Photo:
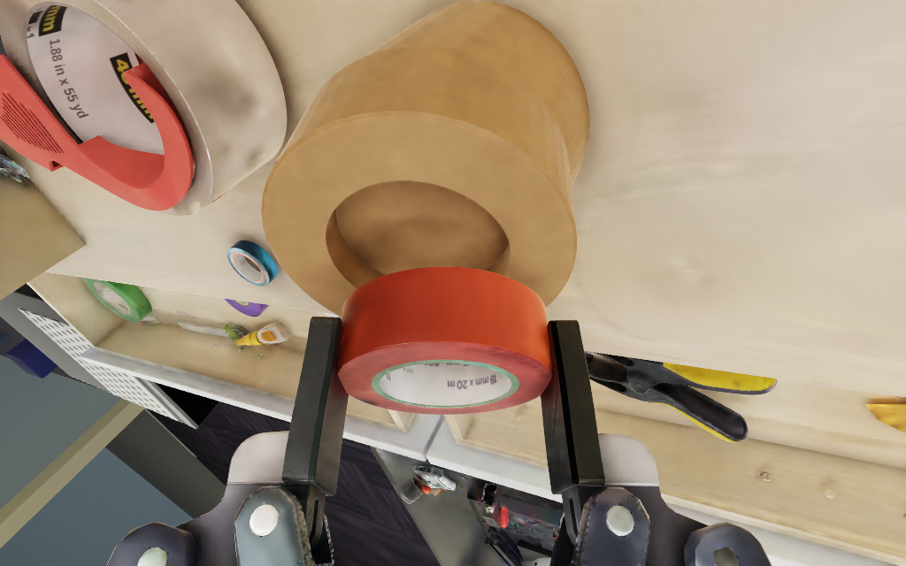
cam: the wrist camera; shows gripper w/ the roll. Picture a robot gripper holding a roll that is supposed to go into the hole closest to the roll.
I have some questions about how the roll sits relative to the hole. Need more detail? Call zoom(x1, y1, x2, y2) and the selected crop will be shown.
zoom(150, 90, 540, 480)
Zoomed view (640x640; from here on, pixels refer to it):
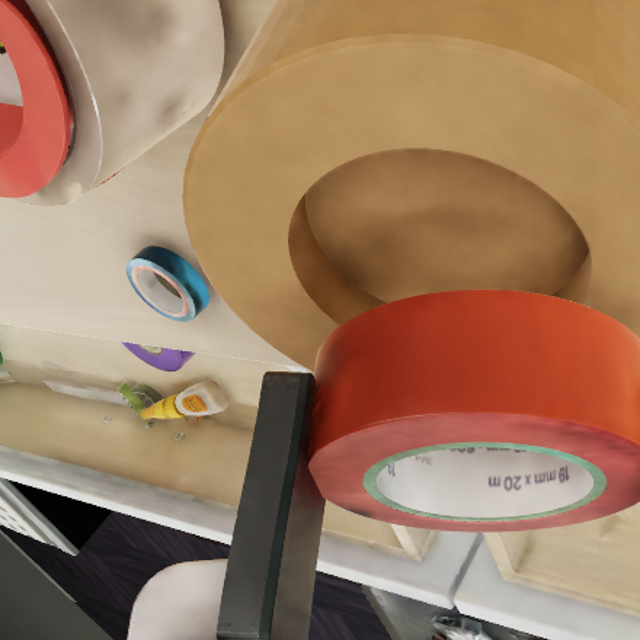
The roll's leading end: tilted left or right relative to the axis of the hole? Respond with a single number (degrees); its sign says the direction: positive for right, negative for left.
-7
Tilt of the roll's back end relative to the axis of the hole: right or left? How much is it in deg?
Right, 7°
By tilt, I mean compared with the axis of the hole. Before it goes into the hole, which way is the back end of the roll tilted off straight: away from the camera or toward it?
The back end is tilted 10° away from the camera.
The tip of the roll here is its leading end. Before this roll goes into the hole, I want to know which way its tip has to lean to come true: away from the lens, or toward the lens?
Away from the lens
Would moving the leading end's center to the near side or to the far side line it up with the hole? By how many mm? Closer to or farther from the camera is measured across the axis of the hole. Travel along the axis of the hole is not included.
Near side, 0.8 mm
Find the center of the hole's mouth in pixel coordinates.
(439, 271)
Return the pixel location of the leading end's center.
(483, 373)
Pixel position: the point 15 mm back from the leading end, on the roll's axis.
(483, 461)
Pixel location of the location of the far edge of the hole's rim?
(428, 361)
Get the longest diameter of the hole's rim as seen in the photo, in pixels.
308 px
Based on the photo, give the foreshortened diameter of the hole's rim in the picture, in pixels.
209 px
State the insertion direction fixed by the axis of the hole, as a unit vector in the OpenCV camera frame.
[0.09, -0.75, 0.65]
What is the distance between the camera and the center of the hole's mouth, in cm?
14.0 cm
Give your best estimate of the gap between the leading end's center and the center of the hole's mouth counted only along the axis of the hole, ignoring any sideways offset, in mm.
20.1 mm
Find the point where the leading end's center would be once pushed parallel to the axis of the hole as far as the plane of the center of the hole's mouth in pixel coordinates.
(495, 283)
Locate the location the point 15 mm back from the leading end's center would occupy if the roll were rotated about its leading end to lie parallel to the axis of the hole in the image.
(472, 453)
